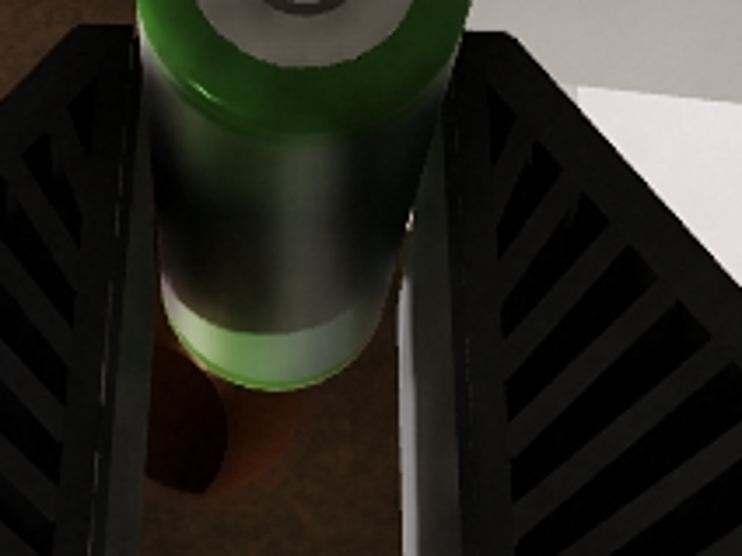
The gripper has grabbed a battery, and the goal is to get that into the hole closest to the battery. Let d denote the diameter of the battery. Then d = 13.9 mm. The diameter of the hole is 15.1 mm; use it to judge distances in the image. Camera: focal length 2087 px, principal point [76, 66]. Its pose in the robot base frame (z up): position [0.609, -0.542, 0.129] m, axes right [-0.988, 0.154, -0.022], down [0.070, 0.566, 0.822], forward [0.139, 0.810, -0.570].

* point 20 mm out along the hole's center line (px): [253, 351]
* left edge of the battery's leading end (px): [161, 287]
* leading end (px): [273, 284]
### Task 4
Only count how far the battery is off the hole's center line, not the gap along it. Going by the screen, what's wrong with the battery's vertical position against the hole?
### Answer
It's high
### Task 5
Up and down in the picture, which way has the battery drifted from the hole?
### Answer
Up
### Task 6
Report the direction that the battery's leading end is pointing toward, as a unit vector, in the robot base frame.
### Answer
[0.09, 0.97, -0.23]
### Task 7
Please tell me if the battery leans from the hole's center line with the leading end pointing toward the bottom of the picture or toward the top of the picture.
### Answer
down
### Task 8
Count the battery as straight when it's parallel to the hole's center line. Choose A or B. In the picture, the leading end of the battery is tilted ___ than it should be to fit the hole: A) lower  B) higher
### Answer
A
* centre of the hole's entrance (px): [200, 388]
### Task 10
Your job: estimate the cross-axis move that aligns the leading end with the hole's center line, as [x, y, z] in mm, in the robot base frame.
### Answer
[0.5, 1.1, 3.5]
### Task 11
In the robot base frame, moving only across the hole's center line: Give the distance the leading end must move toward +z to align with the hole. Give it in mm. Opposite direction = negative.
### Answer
3.5
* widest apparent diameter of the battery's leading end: 224 px
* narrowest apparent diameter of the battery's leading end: 214 px
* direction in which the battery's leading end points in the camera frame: [0.06, 0.37, 0.93]
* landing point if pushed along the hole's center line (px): [206, 339]
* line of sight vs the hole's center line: 12 deg
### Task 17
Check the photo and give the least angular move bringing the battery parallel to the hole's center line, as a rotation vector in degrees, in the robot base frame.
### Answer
[-6, -2, -10]
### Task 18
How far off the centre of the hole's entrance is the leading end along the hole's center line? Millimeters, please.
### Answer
Hard to tell when looking along the axis: probably 19 to 35 mm. A side view would settle it.
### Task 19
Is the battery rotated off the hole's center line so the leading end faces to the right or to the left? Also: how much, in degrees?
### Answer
right, 10 deg
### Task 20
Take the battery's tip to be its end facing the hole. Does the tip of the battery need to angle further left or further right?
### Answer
Further left
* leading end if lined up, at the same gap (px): [267, 342]
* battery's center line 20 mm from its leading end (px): [282, 184]
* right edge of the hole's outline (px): [302, 389]
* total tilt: 12 deg
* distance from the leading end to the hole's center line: 3.7 mm
